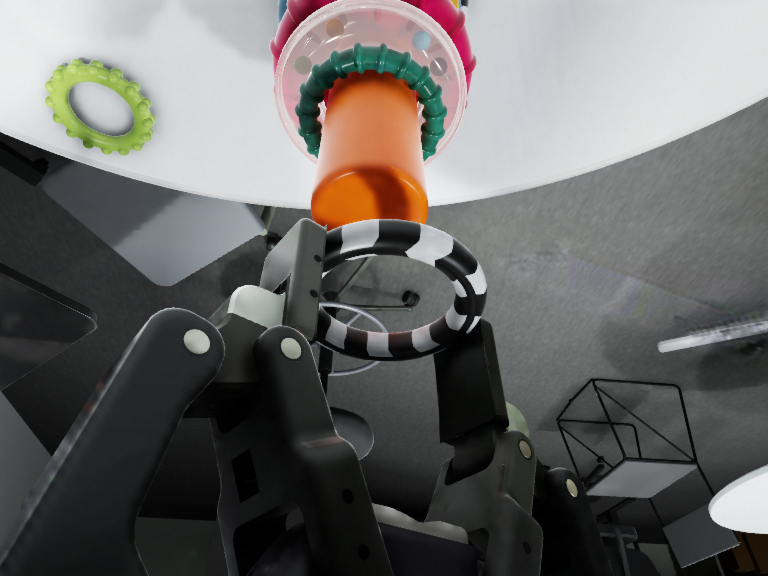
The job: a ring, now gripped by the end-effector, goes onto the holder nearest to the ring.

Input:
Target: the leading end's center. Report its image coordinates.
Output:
[385, 285]
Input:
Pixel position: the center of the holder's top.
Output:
[369, 217]
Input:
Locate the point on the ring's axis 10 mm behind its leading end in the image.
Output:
[385, 310]
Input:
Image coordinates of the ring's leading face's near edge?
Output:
[387, 215]
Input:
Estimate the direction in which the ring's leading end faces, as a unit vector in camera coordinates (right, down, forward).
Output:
[0.01, -0.76, 0.65]
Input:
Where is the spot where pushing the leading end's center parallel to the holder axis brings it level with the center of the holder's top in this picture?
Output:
[385, 223]
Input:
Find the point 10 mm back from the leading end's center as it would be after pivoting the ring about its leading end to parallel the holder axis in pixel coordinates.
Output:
[385, 310]
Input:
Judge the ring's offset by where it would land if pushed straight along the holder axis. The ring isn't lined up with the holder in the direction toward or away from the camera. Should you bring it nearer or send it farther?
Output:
Nearer
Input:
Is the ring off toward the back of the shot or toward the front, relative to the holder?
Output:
Toward the back
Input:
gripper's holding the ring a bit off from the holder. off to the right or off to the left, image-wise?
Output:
to the right
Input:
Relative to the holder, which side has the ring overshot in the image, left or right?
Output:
Right
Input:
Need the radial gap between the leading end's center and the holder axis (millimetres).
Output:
6.2 mm
